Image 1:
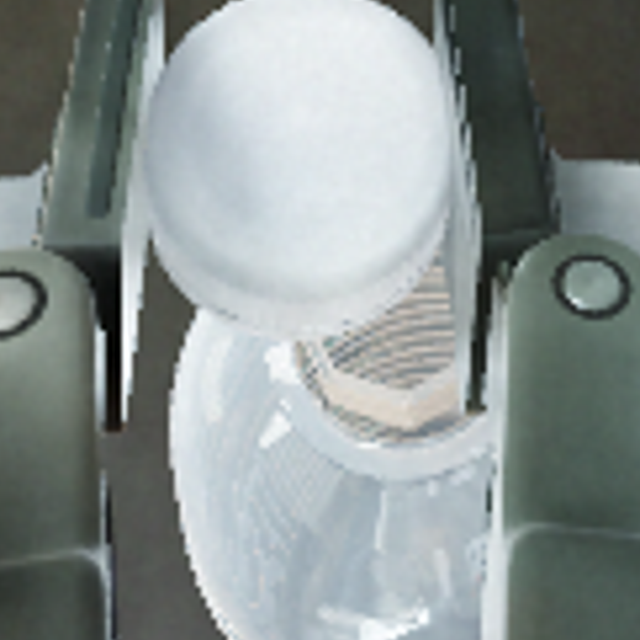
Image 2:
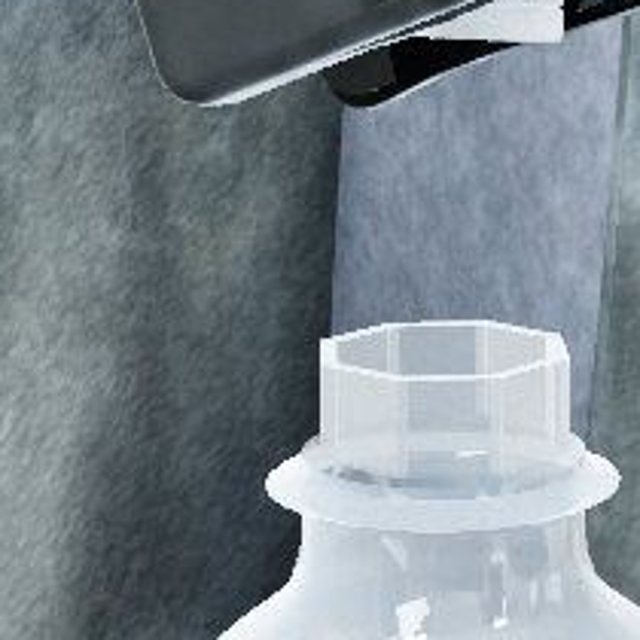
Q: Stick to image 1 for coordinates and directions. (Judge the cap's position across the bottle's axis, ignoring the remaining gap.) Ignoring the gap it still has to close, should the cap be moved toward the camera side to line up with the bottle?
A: Yes
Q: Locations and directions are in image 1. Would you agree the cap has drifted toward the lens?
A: No
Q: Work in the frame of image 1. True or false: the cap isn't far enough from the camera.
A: False
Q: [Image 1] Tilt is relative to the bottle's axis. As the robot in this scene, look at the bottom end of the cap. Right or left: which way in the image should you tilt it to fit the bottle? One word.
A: right
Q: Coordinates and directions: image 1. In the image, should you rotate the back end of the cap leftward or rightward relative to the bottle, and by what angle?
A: Leftward, 7.4°
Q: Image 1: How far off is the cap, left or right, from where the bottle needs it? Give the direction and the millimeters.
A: 7 mm left
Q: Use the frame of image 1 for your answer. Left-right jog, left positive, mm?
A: -7 mm
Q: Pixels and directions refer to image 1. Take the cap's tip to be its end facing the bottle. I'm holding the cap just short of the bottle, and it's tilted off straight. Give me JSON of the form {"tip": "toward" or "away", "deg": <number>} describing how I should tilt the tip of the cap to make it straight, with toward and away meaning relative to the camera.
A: {"tip": "toward", "deg": 2.4}
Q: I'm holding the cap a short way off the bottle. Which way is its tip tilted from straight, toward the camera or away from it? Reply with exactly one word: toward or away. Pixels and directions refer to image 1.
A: away
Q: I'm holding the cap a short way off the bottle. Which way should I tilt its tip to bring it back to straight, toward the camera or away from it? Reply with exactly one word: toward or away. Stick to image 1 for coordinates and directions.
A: toward
